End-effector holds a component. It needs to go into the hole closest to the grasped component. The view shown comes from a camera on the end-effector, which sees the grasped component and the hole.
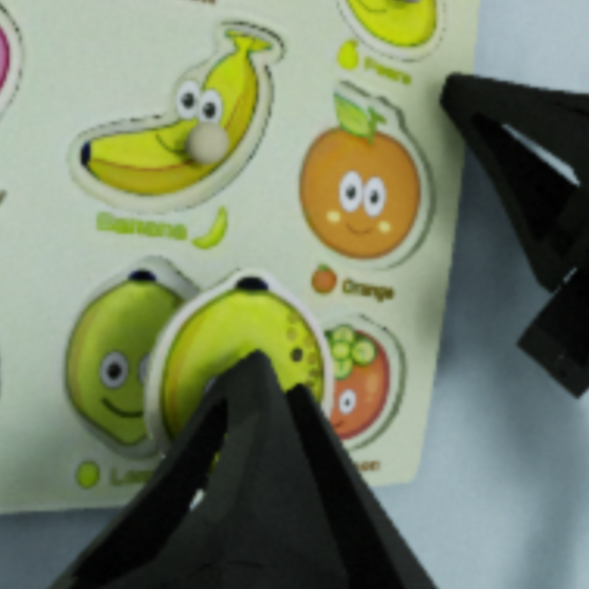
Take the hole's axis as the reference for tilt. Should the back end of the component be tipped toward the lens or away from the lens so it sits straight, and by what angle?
Away from the lens, 7°
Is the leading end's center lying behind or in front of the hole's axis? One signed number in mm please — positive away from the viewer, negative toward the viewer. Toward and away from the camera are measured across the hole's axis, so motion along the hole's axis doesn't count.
9.0
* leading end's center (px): x=239, y=389
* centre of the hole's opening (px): x=146, y=361
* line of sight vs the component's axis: 25 deg
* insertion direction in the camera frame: [-0.54, -0.24, 0.81]
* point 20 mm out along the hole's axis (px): x=174, y=374
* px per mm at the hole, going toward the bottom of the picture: 3.5
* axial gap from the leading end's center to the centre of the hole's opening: 37.7 mm
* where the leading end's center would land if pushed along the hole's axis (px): x=176, y=363
